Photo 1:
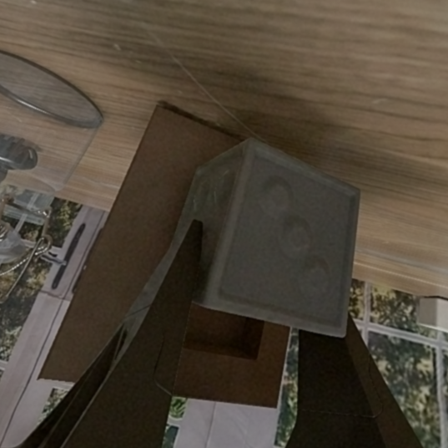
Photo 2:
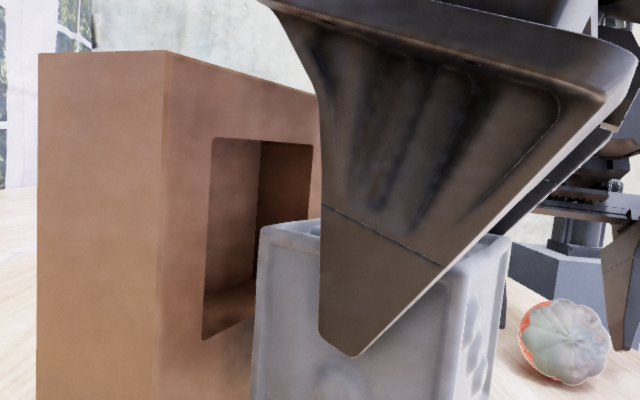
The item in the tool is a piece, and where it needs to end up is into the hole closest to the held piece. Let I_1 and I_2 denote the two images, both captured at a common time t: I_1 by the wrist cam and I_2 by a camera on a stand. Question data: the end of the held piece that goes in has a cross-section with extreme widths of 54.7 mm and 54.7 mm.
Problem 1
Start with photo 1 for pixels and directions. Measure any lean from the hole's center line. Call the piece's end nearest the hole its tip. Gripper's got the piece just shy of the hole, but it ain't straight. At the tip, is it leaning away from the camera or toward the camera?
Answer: Toward

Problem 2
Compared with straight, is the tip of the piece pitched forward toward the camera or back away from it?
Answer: The tip is pitched forward toward the camera.

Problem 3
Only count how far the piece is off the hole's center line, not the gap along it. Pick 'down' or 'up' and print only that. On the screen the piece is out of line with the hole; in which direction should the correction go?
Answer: down

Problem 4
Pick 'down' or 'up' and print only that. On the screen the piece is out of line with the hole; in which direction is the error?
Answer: up
